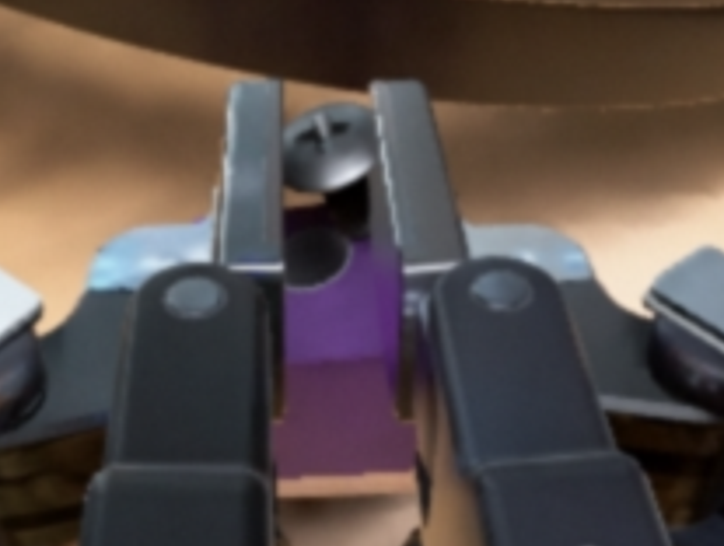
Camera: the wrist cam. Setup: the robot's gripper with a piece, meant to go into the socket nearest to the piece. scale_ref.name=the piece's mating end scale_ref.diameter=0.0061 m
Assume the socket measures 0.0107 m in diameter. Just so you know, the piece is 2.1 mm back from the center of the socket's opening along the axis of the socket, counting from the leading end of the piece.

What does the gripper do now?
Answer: Swing the piece's back end 5 deg away from the viewer, pivoting on its leading end. Move the piece 7.9 mm to the left. Then slide it straight in.
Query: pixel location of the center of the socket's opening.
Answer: (310, 258)
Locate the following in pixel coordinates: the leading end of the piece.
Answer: (361, 226)
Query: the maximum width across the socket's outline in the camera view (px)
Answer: 80
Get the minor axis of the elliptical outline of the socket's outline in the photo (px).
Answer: 54
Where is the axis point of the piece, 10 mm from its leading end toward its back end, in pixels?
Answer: (341, 178)
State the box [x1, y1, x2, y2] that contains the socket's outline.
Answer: [272, 229, 349, 288]
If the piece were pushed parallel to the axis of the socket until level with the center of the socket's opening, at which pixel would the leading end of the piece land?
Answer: (365, 237)
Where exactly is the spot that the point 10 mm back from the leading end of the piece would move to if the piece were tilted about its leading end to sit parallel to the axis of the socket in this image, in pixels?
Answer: (341, 173)
